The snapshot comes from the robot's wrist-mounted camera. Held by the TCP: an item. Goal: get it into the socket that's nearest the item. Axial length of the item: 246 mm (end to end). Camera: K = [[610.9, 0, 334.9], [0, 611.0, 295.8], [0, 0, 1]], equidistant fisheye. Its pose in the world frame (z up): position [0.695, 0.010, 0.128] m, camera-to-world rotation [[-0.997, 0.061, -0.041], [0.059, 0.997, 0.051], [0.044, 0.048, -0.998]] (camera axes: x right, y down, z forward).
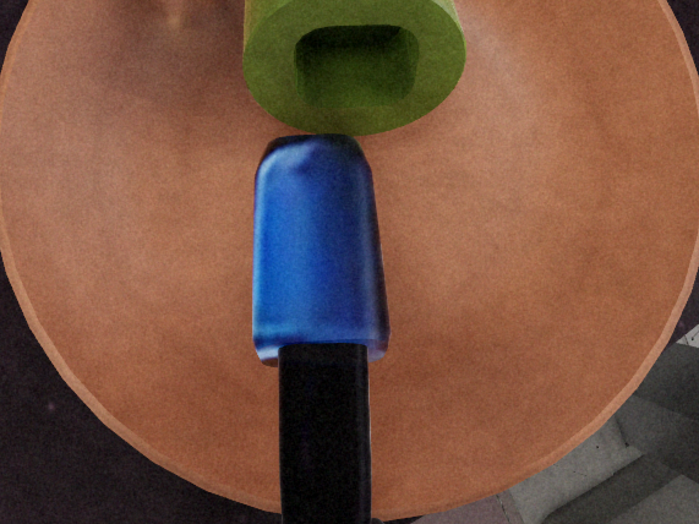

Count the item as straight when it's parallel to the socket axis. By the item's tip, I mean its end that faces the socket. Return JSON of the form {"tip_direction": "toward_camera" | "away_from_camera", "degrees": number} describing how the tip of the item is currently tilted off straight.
{"tip_direction": "toward_camera", "degrees": 6}
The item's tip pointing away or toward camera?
toward
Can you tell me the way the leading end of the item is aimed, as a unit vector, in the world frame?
[-0.01, -0.94, -0.35]
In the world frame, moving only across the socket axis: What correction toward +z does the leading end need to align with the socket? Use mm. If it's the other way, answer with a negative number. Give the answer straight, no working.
3.0
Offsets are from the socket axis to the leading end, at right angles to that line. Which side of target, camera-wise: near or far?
Far.
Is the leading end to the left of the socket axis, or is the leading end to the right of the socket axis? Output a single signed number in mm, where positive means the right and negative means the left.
-11.4
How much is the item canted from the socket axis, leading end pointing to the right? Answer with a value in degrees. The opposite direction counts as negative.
1
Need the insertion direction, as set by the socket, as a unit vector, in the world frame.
[0.00, -0.90, -0.45]
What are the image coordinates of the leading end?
(311, 152)
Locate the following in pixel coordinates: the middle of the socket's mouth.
(356, 68)
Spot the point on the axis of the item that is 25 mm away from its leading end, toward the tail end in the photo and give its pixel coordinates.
(317, 262)
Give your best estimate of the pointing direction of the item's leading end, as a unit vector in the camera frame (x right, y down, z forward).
[-0.06, -0.95, 0.30]
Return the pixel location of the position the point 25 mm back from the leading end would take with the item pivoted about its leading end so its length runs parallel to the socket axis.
(318, 257)
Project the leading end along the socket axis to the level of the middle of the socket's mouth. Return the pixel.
(307, 81)
